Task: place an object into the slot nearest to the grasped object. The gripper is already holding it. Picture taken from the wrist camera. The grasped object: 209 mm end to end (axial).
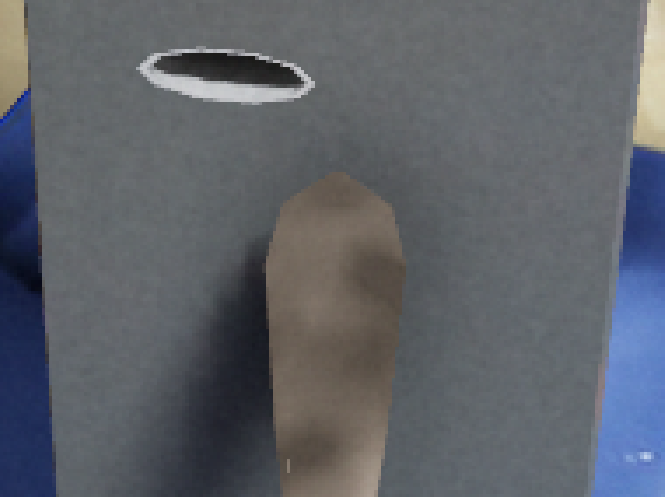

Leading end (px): [337, 175]
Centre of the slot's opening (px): [226, 75]
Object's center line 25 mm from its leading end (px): [332, 441]
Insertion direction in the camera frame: [0.11, -0.63, 0.77]
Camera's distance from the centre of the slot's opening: 18.1 cm
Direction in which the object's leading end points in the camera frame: [0.00, -0.74, 0.68]
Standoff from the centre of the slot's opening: 2.9 mm
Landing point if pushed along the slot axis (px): [343, 152]

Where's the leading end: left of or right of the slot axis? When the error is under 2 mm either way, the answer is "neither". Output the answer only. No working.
Right

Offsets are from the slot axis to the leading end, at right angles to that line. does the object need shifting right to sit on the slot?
no

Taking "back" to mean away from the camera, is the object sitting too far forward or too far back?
too far back

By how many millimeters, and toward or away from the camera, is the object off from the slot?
3.7 mm away from the camera.

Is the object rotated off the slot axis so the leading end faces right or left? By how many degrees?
Left, 8.0°

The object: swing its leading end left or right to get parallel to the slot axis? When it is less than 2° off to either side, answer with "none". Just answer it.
Right

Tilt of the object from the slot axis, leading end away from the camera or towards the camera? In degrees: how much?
Towards, 6.2°

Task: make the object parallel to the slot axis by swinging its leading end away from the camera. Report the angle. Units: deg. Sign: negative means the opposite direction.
6.2
